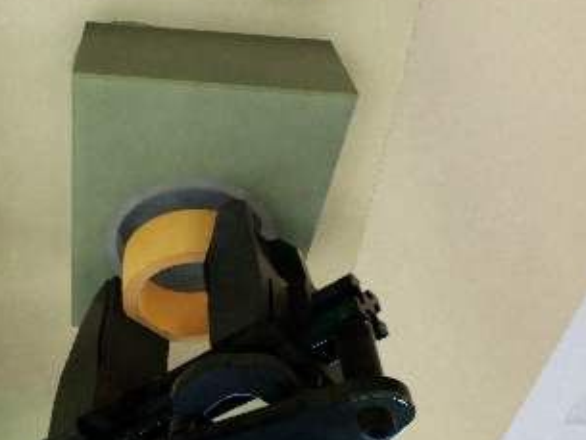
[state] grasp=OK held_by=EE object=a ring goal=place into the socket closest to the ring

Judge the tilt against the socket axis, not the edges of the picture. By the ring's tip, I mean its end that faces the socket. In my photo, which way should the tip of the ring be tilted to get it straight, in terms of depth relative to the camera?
Away from the camera

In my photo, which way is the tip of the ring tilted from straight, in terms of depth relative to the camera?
Toward the camera

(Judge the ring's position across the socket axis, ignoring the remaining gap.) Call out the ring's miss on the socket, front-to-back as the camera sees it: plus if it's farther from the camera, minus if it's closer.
+2.6 mm

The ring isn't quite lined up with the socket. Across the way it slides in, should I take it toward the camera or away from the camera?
toward

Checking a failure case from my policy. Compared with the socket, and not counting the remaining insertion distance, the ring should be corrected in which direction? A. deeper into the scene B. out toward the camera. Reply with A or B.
B
